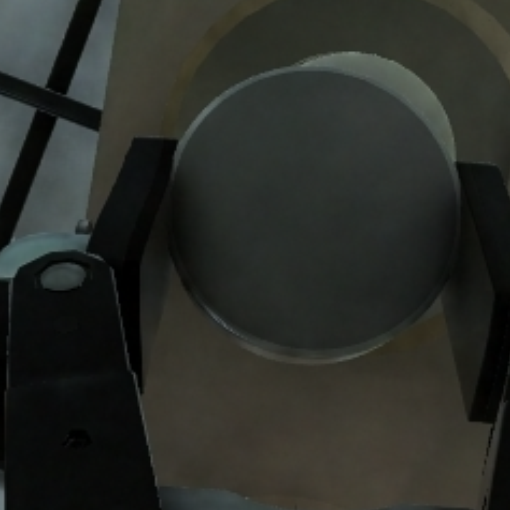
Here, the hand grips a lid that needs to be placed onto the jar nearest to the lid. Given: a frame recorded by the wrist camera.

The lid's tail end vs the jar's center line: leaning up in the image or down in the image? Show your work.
Leading end at (308, 223)
10 mm back along its center line: (313, 209)
If it were straight, that would be at (313, 228)
The difference has a component of 19.1 px up in the image
At about 6.66 px/mm, that's 19.1 / 6.66 = 2.9 mm
Its tail end leans asin(2.9 / 10) = 17° that way, so its leading end points down in the image
So: up
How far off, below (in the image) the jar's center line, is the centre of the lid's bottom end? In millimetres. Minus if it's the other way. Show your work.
Leading end at (308, 223), jar at (352, 158)
Gap along the axis ≈ 22.6 mm
Pushed straight on, it lands at (299, 214)
Its miss has a component of 56.8 px down in the image
Scale that way ≈ 5.39 px/mm
Offset = 56.8 / 5.39 = 10.5 mm
So: 10.5
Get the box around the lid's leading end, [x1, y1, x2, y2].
[169, 93, 445, 365]
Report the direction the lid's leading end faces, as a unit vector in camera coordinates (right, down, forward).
[-0.05, 0.27, 0.96]
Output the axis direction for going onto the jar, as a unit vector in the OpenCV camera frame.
[-0.05, -0.02, 1.00]
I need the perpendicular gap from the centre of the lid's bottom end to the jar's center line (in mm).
14.4 mm
